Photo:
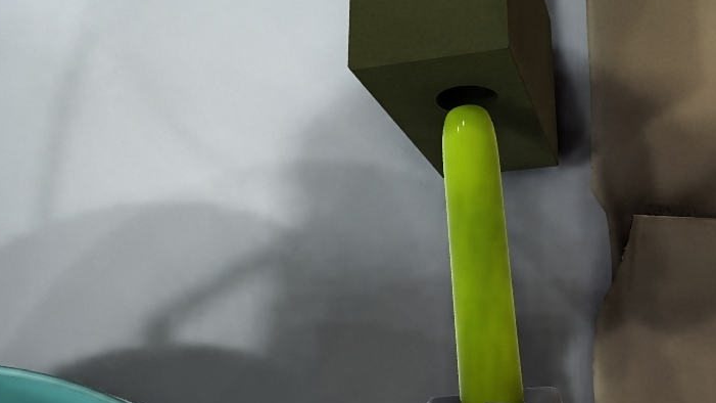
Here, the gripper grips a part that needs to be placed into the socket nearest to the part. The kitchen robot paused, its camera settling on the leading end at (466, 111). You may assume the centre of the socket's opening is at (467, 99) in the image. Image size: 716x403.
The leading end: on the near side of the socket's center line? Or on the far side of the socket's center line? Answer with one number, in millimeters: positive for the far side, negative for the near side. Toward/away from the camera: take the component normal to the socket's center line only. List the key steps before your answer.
Leading end at (466, 111), socket at (467, 99)
Gap along the axis ≈ 4.1 mm
Pushed straight in, it lands at (466, 94)
Its miss has a component of 5.8 px to the near side
Scale that way ≈ 2.02 px/mm
Offset = 5.8 / 2.02 = 2.9 mm
Final answer: -2.9
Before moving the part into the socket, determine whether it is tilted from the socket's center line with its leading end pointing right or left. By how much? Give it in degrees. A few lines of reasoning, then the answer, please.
Leading end at (466, 111)
50 mm back along its center line: (488, 345)
If it were straight, that would be at (471, 347)
The difference has a component of 17.1 px right
At about 5.14 px/mm, that's 17.1 / 5.14 = 3.3 mm
Its tail end leans asin(3.3 / 50) = 4° that way, so its leading end points left
Final answer: left, 4 degrees
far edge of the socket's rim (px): (468, 113)
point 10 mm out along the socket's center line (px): (468, 142)
